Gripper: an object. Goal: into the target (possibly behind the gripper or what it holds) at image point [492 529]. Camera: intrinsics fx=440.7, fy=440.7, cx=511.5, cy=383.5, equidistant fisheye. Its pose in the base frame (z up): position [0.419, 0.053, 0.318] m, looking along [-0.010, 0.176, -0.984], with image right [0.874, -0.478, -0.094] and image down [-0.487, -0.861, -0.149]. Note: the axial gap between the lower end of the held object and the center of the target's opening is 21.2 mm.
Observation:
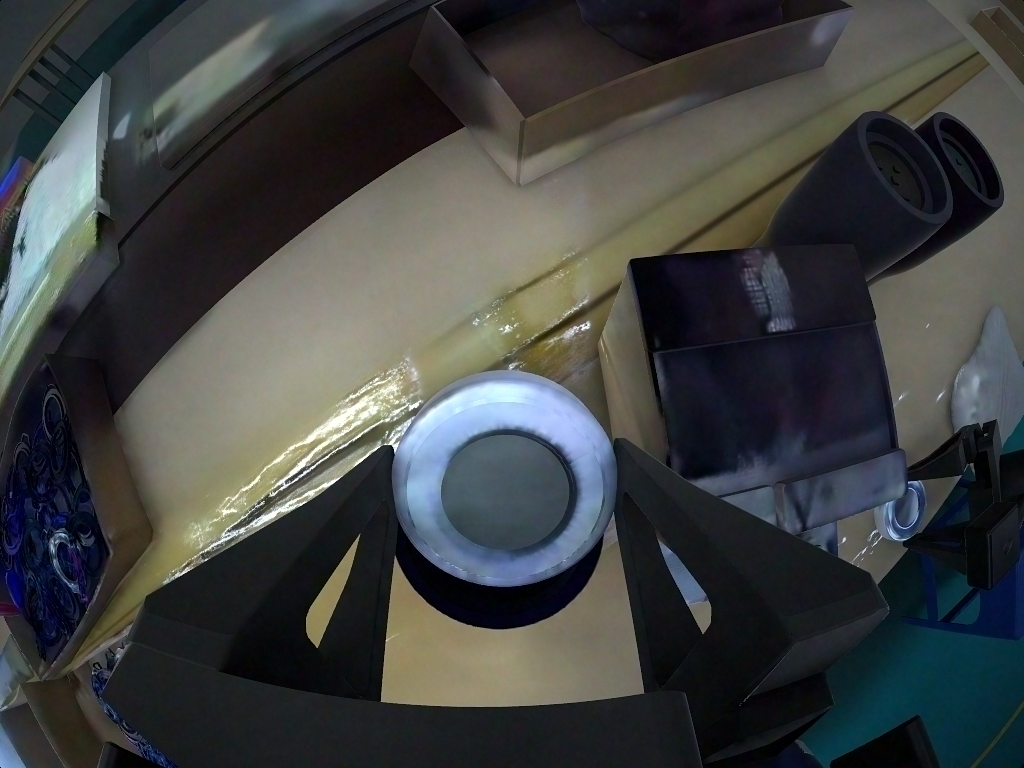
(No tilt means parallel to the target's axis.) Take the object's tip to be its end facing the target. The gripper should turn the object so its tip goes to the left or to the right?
So the tip goes to the right.
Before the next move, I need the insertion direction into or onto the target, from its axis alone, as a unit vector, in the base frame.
[0.00, 0.00, -1.00]
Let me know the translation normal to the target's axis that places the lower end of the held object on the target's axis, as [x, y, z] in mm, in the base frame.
[-15.1, -14.6, 0.0]
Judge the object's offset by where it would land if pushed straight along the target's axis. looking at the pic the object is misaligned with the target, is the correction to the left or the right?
to the left
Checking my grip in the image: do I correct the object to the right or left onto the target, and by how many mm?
Left, 6.2 mm
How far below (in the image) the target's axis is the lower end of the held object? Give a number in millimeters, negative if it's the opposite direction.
-20.0
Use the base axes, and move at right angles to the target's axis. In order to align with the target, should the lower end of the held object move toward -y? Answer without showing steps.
yes
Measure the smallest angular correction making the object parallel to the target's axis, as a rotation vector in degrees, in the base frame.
[-20, 3, 0]
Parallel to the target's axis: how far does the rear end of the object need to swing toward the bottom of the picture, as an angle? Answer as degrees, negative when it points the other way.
-19
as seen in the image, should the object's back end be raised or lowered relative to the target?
it should be raised.
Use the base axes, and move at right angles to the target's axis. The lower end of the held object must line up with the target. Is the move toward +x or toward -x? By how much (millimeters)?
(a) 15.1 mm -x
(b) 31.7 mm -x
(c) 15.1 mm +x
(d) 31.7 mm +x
a
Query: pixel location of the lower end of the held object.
(504, 474)
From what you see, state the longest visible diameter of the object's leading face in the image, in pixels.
207
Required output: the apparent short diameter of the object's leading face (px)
190
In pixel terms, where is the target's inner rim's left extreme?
(404, 525)
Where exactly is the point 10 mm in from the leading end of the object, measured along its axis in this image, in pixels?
(504, 488)
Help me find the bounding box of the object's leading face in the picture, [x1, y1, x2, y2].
[400, 370, 607, 561]
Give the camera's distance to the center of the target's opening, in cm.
15.0 cm
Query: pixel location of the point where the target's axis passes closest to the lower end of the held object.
(482, 542)
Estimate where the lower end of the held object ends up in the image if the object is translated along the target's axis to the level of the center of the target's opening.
(511, 470)
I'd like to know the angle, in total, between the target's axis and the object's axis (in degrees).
21
